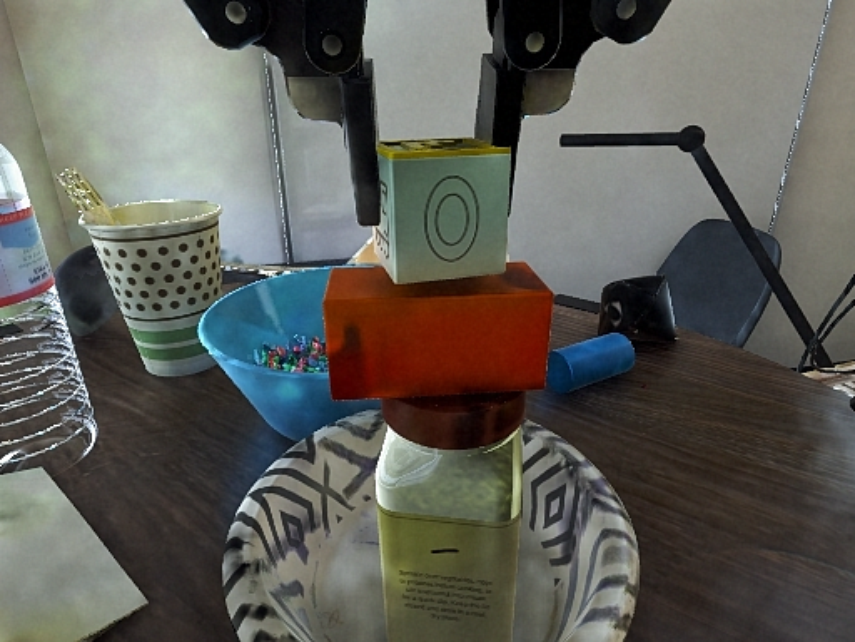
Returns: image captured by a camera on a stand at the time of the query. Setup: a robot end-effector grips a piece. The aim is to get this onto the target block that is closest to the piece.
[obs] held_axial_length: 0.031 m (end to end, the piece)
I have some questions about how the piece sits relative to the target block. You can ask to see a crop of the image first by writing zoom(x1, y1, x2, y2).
zoom(180, 0, 660, 480)
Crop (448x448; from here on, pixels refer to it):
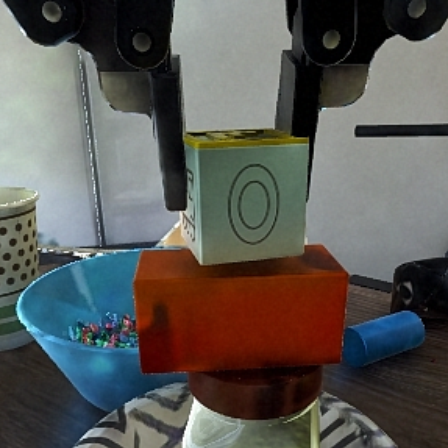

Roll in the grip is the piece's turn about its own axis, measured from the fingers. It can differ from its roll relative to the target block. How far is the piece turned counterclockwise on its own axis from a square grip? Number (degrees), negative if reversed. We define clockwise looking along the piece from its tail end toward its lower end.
10.8

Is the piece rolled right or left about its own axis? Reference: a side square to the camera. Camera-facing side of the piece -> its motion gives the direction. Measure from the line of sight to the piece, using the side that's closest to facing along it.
right

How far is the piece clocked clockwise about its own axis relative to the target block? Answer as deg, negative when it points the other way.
-9.3

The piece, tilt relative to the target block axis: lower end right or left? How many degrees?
right, 0.7 degrees

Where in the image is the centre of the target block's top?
(237, 260)

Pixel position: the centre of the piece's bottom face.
(238, 245)

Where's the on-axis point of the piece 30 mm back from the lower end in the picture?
(237, 138)

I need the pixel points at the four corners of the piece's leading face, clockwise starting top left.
(180, 236), (270, 228), (304, 256), (199, 267)

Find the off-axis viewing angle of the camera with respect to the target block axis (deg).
71.4 degrees

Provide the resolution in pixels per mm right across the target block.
3.4

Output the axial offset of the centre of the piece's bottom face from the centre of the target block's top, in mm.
4.4 mm

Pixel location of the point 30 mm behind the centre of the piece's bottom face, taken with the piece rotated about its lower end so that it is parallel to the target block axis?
(238, 138)

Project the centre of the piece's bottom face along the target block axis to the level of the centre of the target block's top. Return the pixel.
(238, 260)
